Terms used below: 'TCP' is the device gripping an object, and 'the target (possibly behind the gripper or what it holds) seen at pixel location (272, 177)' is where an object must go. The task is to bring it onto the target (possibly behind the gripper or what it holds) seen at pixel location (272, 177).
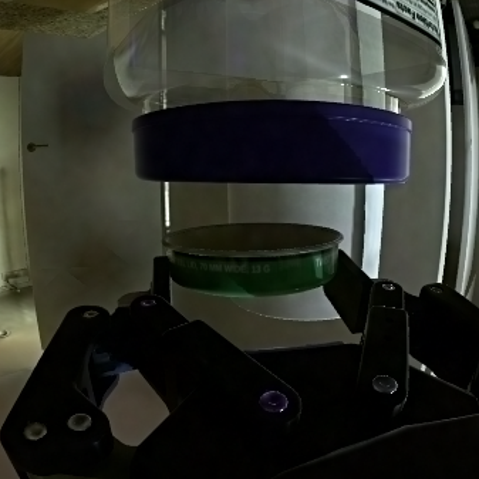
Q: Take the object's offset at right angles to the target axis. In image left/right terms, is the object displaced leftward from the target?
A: Yes

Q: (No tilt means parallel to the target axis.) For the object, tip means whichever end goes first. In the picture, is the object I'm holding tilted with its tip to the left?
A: Yes

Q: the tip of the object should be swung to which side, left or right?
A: right

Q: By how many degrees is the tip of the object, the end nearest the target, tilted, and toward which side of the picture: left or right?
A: 2° to the left
